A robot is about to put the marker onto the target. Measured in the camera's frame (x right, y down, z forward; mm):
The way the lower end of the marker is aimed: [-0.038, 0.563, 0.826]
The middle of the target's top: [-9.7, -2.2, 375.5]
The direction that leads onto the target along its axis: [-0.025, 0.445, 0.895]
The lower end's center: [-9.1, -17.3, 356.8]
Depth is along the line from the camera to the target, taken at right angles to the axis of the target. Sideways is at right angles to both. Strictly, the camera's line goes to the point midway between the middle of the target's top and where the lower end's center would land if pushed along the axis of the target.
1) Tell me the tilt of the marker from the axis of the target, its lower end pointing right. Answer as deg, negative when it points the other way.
-1
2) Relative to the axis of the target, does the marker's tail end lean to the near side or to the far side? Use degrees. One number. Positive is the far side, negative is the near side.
8
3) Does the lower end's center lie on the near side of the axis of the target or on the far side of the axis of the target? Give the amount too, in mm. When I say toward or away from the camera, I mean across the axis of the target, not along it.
Far side, 5.1 mm
